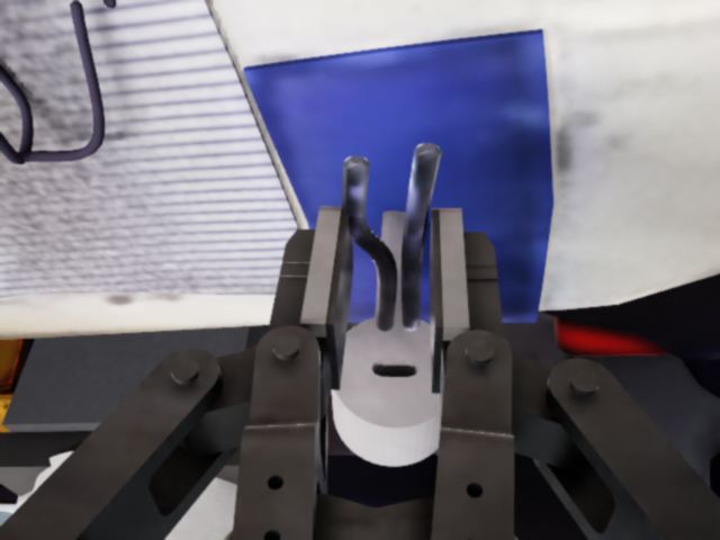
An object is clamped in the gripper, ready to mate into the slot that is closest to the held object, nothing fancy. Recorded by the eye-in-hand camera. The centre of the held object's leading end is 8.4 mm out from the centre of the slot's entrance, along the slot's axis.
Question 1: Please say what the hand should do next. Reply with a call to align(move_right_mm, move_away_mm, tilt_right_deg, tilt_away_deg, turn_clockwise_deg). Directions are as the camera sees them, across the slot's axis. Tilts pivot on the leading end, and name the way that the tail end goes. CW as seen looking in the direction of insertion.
align(0.0, -8.4, 0, 2, 0)
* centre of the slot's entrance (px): [395, 368]
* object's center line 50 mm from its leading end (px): [404, 219]
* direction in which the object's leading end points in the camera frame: [0.01, 0.56, 0.83]
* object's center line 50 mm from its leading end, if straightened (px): [404, 211]
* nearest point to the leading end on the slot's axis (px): [396, 353]
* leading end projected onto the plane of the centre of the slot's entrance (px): [396, 343]
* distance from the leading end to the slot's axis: 8.4 mm
